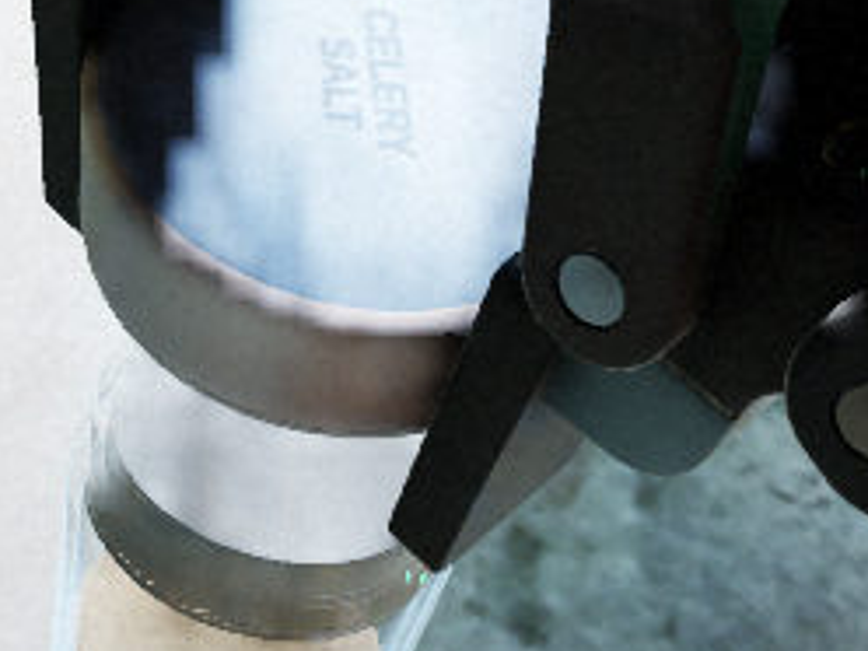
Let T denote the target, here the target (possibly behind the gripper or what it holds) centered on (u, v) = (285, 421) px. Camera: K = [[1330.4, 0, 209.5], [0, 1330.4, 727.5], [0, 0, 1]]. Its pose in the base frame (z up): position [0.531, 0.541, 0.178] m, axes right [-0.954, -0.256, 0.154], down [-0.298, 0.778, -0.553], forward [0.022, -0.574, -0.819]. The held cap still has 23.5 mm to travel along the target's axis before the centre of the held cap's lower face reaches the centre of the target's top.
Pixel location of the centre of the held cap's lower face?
[336, 229]
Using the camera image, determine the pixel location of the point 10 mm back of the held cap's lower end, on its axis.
[357, 142]
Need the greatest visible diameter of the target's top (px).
381 px
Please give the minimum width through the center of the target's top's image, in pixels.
259 px
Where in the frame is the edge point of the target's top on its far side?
[317, 303]
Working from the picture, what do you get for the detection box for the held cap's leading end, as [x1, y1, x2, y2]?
[80, 46, 585, 441]
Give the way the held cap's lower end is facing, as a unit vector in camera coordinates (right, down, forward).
[-0.09, 0.38, 0.92]
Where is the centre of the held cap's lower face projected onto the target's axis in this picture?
[338, 227]
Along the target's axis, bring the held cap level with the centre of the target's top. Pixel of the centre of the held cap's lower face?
[284, 423]
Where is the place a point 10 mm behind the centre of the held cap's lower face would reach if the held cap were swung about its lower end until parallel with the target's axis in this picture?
[363, 127]
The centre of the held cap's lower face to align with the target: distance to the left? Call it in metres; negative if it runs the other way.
-0.0001
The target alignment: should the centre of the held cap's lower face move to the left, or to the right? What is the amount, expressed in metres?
Right, 0.0001 m
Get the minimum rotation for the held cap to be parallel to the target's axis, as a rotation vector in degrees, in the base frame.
[12, 0, 0]
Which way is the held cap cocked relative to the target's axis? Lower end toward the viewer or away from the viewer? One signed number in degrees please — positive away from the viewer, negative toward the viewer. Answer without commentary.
12
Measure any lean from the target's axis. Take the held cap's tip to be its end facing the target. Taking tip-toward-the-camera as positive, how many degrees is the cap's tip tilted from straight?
-12 degrees
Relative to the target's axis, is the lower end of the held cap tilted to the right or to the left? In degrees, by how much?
Right, 1°
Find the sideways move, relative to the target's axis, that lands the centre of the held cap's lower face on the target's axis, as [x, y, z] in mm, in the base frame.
[-0.1, -0.4, 0.0]
